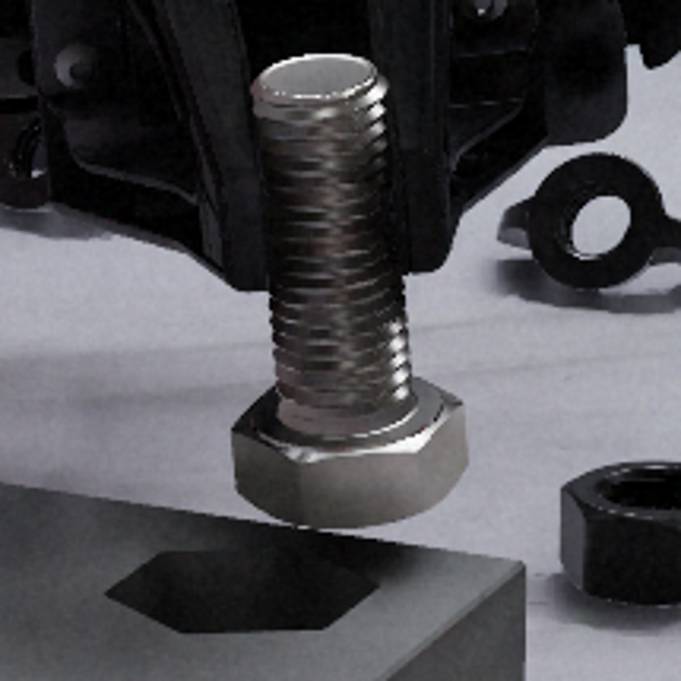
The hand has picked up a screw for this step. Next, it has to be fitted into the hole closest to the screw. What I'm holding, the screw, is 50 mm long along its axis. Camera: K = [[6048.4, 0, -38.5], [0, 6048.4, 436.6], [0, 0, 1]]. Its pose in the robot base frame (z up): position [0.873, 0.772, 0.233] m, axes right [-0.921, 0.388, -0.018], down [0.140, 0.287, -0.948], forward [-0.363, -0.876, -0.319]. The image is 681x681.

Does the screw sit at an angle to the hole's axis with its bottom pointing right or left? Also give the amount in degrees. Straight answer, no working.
4.8° right

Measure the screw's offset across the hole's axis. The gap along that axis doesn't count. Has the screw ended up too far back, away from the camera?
Yes

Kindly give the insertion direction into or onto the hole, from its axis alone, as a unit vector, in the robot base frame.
[0.00, 0.00, -1.00]

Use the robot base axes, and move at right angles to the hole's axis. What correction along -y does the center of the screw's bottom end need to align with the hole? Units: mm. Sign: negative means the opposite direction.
-9.8

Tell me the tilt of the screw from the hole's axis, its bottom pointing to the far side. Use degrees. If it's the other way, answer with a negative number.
5.7

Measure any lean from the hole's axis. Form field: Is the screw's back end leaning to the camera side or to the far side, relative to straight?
The back end leans 5.7° to the camera side.

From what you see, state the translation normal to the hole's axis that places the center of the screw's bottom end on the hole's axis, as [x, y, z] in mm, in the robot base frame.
[18.7, 9.8, 0.0]

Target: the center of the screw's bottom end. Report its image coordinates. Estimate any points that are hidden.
[353, 487]

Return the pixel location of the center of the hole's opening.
[241, 590]

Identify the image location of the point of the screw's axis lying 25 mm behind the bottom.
[335, 285]

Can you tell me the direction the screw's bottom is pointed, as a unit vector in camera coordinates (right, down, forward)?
[0.11, 0.91, 0.41]

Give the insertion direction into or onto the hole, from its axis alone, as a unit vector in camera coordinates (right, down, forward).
[0.02, 0.95, 0.32]

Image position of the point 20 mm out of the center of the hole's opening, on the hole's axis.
[240, 419]

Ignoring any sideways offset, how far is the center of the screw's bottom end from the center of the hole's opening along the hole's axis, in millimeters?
6.1 mm

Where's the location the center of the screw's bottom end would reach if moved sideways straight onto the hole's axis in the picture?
[241, 538]

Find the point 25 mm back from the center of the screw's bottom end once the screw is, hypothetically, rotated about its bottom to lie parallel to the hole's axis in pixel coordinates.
[354, 276]

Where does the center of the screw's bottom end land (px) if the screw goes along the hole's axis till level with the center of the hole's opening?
[353, 538]
